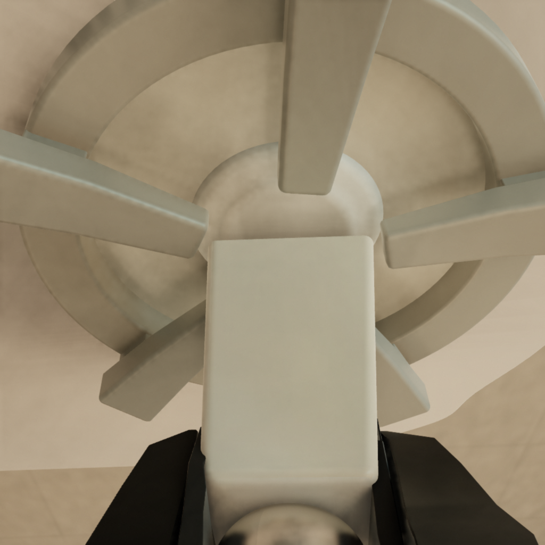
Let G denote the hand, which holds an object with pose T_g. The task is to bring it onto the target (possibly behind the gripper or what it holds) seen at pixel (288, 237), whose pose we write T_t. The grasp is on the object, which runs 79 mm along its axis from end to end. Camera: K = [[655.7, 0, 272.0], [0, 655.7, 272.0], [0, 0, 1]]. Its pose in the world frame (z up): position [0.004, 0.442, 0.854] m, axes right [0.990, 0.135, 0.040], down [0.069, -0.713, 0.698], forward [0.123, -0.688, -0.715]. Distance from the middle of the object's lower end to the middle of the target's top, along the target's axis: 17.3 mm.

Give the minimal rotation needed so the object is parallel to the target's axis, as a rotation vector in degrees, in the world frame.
[6, 5, 0]
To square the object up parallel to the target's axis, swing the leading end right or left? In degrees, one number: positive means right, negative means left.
-3.4
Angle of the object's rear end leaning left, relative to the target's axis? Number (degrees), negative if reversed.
3.4
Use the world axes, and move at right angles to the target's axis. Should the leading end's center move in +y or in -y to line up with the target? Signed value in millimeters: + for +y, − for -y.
4.5
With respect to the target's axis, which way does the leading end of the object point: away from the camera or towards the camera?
Away
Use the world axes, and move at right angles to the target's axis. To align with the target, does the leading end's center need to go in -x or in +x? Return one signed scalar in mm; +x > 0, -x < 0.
-0.9
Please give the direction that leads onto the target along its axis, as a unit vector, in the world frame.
[0.00, 0.00, -1.00]
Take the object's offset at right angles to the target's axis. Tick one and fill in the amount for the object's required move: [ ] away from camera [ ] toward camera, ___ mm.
Toward camera, 4.6 mm
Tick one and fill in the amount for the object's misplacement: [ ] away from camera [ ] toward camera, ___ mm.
Away from camera, 4.6 mm
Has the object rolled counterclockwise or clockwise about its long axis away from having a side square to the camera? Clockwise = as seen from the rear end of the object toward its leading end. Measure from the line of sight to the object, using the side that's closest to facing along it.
Counterclockwise
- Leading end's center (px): (293, 300)
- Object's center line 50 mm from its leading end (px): (291, 484)
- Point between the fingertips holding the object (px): (292, 466)
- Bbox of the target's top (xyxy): [217, 180, 356, 285]
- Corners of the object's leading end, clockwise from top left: (207, 239), (373, 233), (368, 354), (224, 357)
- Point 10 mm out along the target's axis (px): (290, 265)
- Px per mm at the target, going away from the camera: 3.0
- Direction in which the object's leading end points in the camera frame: [0.03, -0.61, 0.79]
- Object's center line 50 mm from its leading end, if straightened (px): (310, 502)
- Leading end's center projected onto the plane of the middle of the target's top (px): (289, 250)
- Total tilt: 8.0°
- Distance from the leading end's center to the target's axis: 4.6 mm
